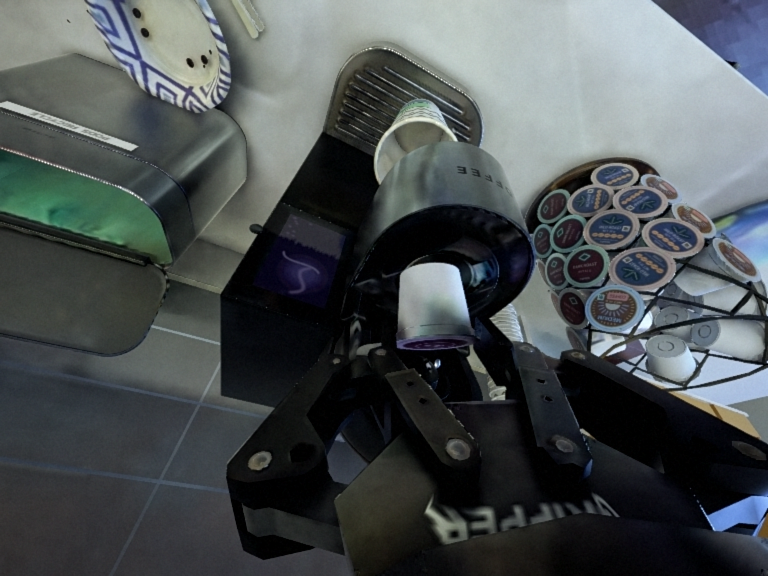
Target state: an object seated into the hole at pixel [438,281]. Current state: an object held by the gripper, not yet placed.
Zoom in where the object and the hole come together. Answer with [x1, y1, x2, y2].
[330, 70, 610, 350]
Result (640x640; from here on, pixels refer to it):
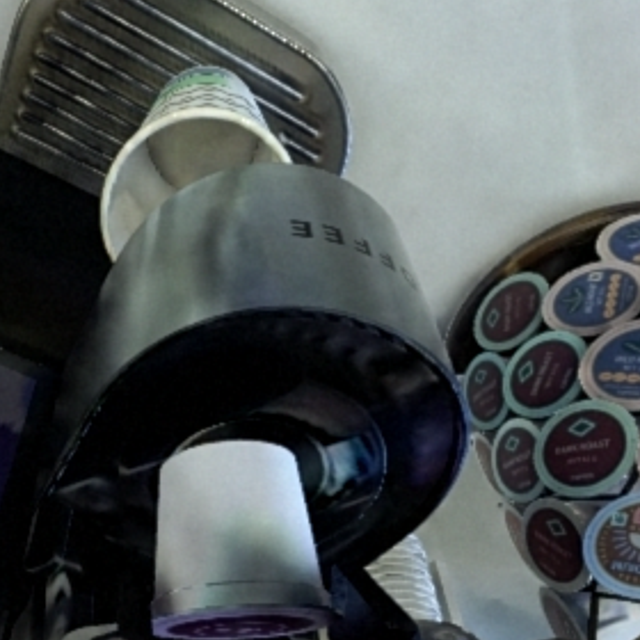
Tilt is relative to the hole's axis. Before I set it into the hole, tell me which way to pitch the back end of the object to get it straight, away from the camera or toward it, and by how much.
Toward the camera by 22°
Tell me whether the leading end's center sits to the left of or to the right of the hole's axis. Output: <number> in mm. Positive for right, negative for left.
-6.1
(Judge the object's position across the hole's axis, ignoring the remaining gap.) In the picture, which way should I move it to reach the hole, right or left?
right
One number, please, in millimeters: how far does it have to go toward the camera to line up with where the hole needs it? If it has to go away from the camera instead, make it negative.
-27.0 mm
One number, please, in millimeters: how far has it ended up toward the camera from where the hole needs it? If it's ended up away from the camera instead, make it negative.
+27.0 mm
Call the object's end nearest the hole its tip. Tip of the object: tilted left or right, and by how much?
Left by 3°
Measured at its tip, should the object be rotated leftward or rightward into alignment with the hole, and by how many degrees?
Rightward, 3°
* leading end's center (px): (226, 466)
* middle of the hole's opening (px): (247, 483)
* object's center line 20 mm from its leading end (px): (232, 535)
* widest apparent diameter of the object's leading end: 135 px
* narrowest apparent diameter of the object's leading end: 50 px
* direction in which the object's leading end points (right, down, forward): [-0.03, -0.94, 0.34]
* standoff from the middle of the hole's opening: 18.3 mm
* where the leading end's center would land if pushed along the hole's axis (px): (225, 422)
